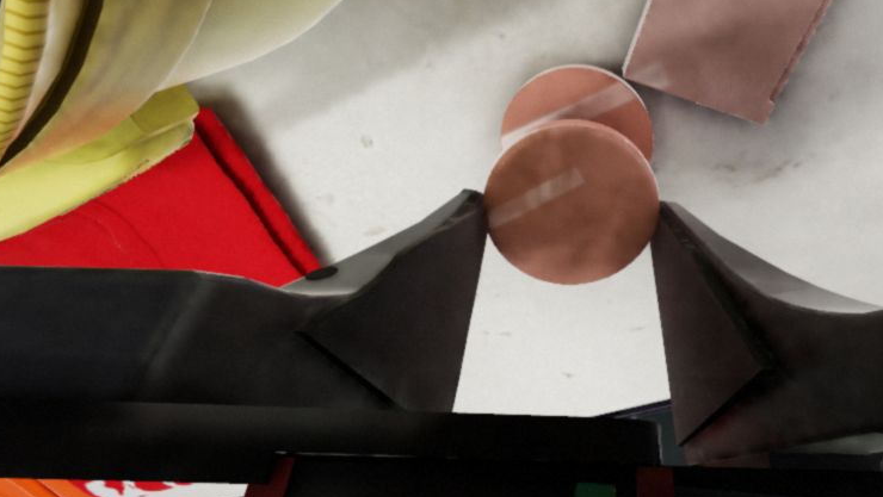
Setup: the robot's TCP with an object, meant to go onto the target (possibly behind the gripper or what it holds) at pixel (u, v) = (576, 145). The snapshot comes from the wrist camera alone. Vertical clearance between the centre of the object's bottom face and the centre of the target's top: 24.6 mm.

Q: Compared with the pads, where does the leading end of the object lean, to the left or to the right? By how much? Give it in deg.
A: Left, 1 deg
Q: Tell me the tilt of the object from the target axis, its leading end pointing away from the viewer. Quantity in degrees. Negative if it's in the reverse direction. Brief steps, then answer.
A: Leading end at x=571, y=202
10 mm back along its center line: x=572, y=215
If it were straight, that would be at x=568, y=218
The difference has a component of 3.1 px toward the viewer
At about 2.67 px/mm, that's 3.1 / 2.67 = 1.2 mm
Its tail end leans asin(1.2 / 10) = 7° that way, so its leading end points away from the viewer
=> 7
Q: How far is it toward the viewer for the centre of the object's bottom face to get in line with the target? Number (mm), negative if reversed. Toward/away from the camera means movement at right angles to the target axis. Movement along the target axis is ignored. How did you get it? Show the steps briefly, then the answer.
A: Leading end at x=571, y=202, target at x=576, y=145
Gap along the axis ≈ 24.6 mm
Pushed straight on, it lands at x=576, y=169
Its miss has a component of 24.1 px away from the viewer
Scale that way ≈ 2.41 px/mm
Offset = 24.1 / 2.41 = 10.0 mm
=> 10.0
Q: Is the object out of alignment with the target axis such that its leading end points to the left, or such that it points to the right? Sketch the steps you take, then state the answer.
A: Leading end at x=571, y=202
10 mm back along its center line: x=572, y=215
If it were straight, that would be at x=568, y=218
The difference has a component of 2.6 px to the right
At about 3.18 px/mm, that's 2.6 / 3.18 = 0.8 mm
Its tail end leans asin(0.8 / 10) = 5° that way, so its leading end points to the left
=> Left
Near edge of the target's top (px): x=587, y=68
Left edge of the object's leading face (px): x=485, y=192
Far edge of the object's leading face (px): x=561, y=273
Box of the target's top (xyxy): [499, 67, 653, 210]
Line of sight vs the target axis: 24 deg
